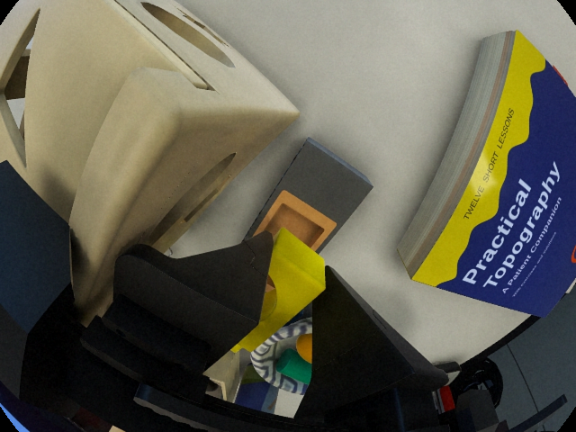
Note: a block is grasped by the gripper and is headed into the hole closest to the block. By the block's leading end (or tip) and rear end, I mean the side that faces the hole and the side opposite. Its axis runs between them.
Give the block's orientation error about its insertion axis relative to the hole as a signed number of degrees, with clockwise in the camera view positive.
6°

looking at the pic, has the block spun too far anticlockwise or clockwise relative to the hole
clockwise

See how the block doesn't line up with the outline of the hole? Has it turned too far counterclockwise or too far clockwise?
clockwise

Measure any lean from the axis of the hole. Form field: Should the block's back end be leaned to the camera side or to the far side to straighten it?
The back end should be leaned 9° to the far side.
